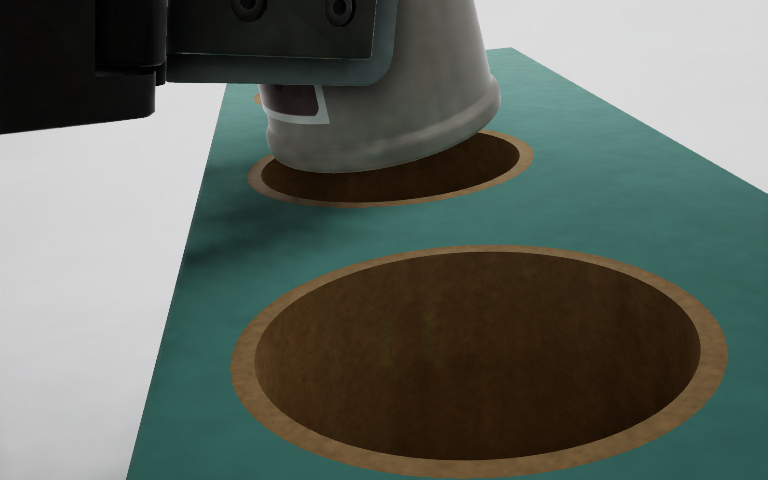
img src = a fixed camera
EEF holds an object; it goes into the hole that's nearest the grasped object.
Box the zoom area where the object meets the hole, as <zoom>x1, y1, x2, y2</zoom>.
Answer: <zoom>220, 0, 640, 420</zoom>
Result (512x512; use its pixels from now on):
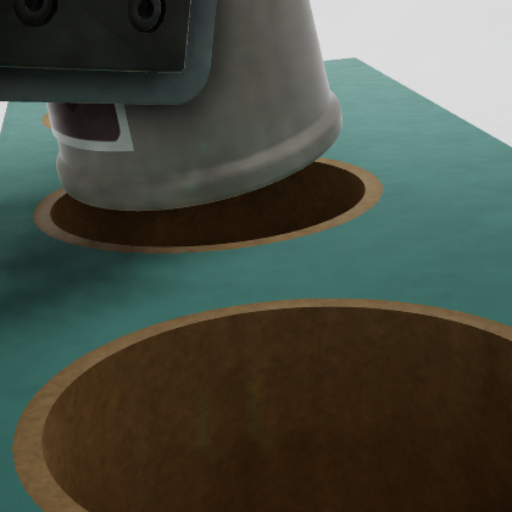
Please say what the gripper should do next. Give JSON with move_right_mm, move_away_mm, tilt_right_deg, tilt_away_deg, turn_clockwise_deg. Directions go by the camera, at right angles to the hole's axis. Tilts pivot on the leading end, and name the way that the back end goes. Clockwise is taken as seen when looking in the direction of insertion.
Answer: {"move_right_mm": 0.3, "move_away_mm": -0.5, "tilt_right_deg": 7, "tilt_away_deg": 7, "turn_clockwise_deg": 0}
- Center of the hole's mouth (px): (206, 195)
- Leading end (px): (201, 151)
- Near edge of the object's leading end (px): (207, 207)
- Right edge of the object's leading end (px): (343, 123)
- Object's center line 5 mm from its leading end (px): (194, 121)
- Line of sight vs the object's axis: 70°
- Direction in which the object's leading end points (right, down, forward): [0.20, 0.87, 0.45]
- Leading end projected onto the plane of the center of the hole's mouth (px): (204, 195)
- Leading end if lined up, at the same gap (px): (203, 152)
